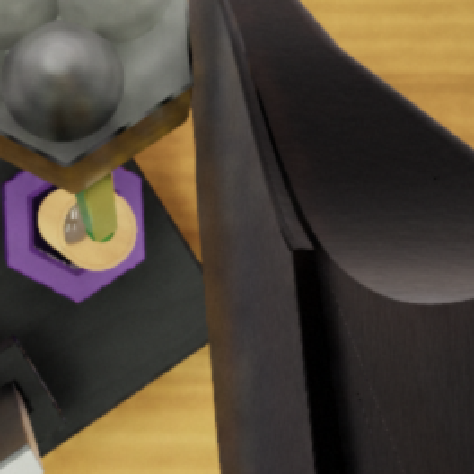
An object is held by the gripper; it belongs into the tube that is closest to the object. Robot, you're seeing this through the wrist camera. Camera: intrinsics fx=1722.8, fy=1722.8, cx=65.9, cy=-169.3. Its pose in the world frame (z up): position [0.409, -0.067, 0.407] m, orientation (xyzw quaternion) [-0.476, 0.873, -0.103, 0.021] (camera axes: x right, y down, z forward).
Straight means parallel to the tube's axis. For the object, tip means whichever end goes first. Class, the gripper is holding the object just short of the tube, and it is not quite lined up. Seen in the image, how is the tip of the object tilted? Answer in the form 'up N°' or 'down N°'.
down 8°

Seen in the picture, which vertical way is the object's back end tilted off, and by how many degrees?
Up, 8°

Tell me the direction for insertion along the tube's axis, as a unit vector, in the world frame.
[0.00, 0.00, -1.00]

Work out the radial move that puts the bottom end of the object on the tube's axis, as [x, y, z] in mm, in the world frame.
[-0.5, 0.0, 0.0]

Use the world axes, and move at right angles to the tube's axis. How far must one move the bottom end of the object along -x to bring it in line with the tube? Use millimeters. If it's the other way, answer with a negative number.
0.5

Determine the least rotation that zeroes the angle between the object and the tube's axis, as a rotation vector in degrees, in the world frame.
[1, -10, 0]

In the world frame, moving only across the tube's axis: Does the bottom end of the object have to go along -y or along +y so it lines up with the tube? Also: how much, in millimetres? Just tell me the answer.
0.0 mm

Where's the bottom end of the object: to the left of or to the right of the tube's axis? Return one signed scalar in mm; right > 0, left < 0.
-0.3

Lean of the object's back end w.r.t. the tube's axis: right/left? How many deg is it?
6° left

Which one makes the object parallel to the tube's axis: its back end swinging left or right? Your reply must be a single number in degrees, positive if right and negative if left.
6
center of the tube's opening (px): [97, 229]
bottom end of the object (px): [101, 228]
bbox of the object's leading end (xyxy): [87, 214, 115, 243]
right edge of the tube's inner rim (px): [130, 229]
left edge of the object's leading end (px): [87, 228]
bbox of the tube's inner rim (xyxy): [63, 195, 130, 264]
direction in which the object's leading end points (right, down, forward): [0.04, 0.33, 0.94]
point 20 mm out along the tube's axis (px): [108, 233]

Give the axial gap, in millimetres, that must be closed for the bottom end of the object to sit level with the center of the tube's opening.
Unclear from nearly end-on: roughly 6 to 35 mm. A look from the side would help.
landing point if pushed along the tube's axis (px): [95, 226]
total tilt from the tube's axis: 10°
